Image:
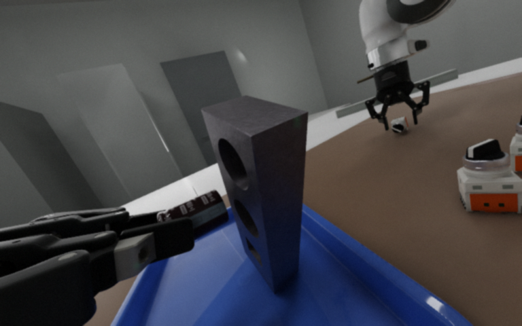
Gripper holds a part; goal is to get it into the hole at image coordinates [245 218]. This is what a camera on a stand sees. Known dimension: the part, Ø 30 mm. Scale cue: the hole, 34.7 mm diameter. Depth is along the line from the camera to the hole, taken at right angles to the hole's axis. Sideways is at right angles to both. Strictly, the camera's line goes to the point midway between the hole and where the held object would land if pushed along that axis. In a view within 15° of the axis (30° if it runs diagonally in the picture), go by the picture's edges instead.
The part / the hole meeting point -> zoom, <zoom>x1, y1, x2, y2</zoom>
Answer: <zoom>160, 130, 290, 260</zoom>
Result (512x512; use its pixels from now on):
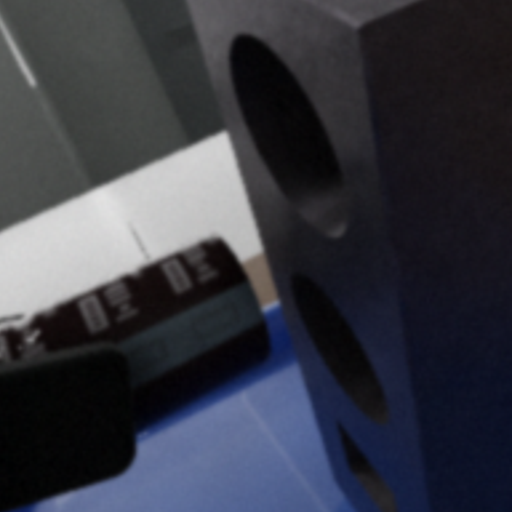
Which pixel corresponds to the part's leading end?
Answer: (241, 295)
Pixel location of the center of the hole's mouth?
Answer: (336, 347)
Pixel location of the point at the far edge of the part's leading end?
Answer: (231, 305)
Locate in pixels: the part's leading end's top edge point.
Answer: (211, 233)
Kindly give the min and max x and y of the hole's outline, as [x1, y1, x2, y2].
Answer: [291, 272, 388, 424]
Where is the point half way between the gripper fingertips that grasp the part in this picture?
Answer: (117, 372)
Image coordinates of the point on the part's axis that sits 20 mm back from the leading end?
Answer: (148, 341)
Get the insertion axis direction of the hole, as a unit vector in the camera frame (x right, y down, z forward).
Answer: [0.79, -0.42, 0.45]
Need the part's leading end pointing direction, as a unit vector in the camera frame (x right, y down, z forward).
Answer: [0.81, -0.34, 0.48]
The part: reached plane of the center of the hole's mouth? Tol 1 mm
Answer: No
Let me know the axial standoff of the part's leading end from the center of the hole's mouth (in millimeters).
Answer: 10 mm
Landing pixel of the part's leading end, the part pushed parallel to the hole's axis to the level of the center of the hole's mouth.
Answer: (280, 271)
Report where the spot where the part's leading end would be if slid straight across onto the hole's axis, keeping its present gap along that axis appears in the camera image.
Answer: (295, 375)
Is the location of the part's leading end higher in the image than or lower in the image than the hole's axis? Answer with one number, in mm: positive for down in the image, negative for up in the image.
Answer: -20
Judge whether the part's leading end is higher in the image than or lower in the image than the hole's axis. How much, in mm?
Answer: Higher, 20 mm
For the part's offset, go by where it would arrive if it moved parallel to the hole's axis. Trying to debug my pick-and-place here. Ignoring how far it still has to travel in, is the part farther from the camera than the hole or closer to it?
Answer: Farther
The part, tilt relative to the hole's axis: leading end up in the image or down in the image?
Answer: Down
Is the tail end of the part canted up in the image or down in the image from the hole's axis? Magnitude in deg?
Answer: Up, 4 degrees
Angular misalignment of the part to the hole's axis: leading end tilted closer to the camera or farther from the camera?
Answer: Farther
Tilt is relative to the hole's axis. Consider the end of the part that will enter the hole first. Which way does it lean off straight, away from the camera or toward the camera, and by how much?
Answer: Away from the camera, 3°
